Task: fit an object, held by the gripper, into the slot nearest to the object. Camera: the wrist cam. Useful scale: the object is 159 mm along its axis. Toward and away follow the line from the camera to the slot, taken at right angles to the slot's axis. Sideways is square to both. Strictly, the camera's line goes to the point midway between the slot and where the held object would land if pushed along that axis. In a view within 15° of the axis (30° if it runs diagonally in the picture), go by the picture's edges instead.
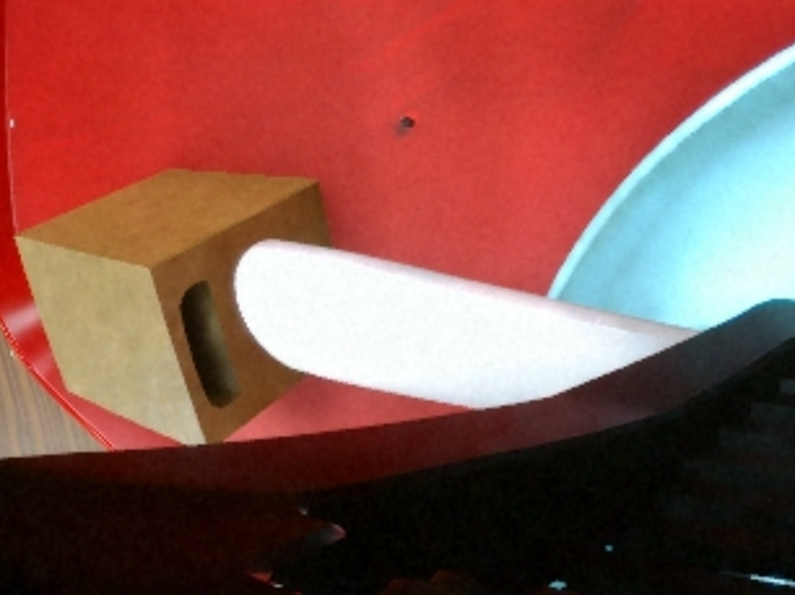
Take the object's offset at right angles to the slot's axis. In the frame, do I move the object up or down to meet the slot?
down
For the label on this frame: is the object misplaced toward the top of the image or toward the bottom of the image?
Top
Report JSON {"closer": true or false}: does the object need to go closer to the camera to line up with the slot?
{"closer": false}
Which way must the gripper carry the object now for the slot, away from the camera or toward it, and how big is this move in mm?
Away from the camera, 10.6 mm.
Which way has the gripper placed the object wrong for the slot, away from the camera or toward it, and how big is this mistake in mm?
Toward the camera, 10.6 mm.
